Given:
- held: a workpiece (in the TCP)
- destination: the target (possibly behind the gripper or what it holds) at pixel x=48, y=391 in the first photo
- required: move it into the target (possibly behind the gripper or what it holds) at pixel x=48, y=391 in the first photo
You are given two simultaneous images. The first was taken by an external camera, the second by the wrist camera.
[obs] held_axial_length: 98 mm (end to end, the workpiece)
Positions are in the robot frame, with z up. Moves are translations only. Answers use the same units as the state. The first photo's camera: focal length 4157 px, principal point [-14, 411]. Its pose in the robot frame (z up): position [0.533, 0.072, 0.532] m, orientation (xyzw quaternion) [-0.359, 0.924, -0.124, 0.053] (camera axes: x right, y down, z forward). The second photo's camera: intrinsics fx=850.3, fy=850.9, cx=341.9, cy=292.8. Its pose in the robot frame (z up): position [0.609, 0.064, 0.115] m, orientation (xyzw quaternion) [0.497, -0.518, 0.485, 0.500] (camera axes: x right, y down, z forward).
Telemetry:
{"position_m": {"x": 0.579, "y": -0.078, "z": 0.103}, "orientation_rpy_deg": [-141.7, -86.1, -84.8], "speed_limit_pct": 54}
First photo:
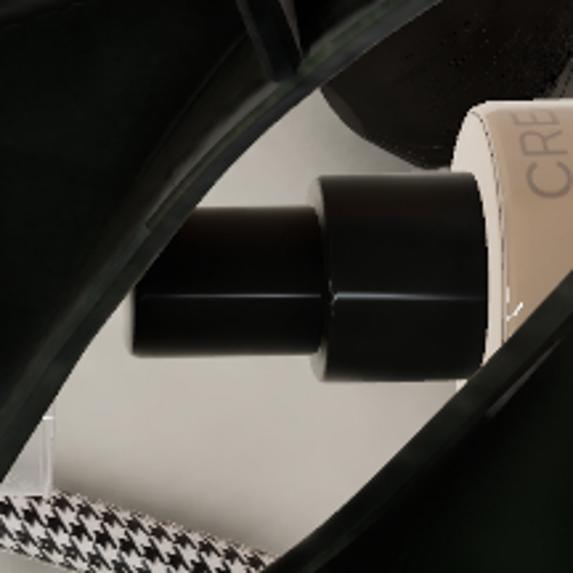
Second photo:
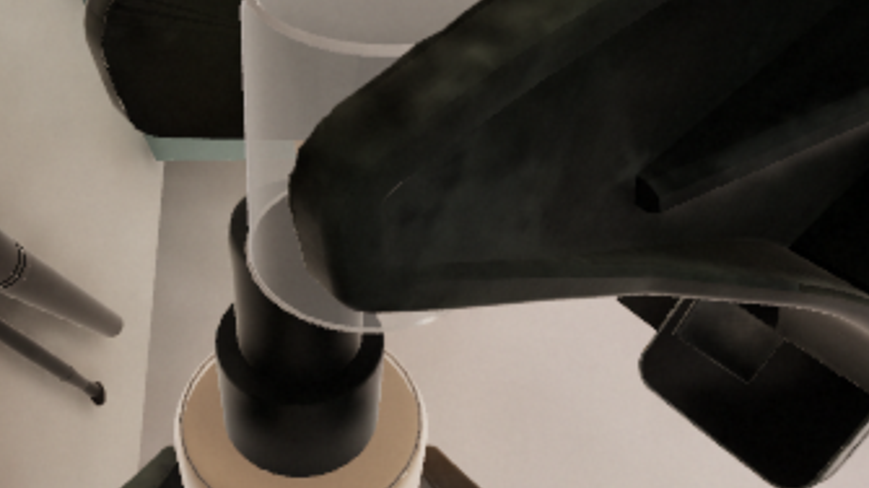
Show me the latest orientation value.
[-141.7, -86.1, -84.8]
